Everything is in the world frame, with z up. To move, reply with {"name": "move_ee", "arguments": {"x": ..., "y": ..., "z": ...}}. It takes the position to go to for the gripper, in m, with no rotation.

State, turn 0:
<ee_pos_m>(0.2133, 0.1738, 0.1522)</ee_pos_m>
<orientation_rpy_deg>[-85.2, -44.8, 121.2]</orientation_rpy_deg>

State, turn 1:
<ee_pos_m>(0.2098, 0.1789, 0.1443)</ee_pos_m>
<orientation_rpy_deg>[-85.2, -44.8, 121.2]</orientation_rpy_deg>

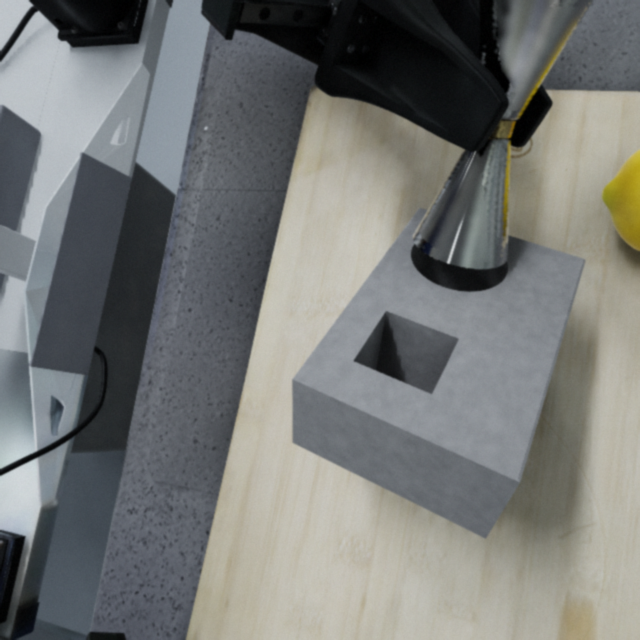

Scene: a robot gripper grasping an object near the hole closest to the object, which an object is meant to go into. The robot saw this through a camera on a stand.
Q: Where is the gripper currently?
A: (0.2098, 0.1789, 0.1443)
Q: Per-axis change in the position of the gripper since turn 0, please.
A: (-0.0035, 0.0051, -0.0079)
